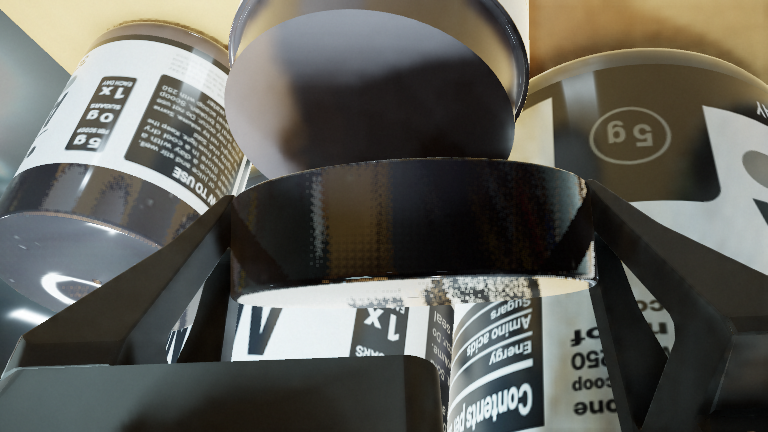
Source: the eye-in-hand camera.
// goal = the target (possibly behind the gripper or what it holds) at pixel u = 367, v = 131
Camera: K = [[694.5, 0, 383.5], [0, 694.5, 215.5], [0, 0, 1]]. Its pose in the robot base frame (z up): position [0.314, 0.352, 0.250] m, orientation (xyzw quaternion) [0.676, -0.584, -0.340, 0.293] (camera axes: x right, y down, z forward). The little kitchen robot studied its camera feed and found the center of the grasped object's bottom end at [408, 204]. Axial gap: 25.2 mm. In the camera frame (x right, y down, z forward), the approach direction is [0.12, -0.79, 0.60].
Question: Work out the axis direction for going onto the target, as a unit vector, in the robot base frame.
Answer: [0.00, 0.00, -1.00]
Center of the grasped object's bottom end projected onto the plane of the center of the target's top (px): [417, 135]
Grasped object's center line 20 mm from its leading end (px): [412, 279]
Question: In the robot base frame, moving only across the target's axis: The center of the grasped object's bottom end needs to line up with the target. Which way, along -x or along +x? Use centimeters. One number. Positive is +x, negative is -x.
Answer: -0.1
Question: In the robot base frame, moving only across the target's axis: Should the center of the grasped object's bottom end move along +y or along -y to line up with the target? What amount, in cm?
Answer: +y, 1.4 cm
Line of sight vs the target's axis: 47°
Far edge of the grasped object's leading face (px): [386, 233]
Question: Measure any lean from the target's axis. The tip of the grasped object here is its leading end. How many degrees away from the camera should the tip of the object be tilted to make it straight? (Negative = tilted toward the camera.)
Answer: 25°
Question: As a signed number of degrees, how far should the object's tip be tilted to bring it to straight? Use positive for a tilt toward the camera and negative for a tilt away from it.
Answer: -25°
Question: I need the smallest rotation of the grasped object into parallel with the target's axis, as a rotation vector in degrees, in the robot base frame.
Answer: [-11, 25, 0]
